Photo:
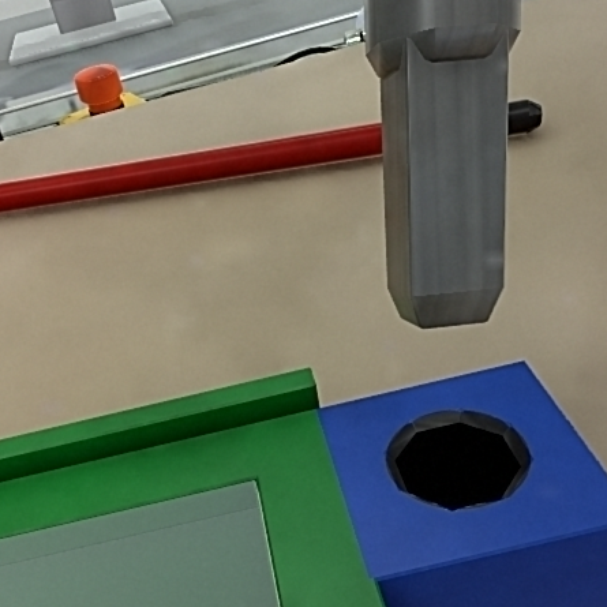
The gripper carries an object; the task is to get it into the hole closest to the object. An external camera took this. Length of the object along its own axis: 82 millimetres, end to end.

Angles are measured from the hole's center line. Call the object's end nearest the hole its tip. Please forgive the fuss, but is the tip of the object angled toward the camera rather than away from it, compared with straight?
Yes
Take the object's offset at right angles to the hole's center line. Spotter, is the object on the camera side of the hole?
Yes
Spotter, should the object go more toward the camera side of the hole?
No
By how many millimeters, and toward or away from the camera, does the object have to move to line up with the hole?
4.8 mm away from the camera.
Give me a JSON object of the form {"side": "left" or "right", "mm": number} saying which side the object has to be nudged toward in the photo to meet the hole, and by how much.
{"side": "right", "mm": 1.3}
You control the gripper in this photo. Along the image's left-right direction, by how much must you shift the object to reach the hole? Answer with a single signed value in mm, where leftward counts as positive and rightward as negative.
-1.3 mm
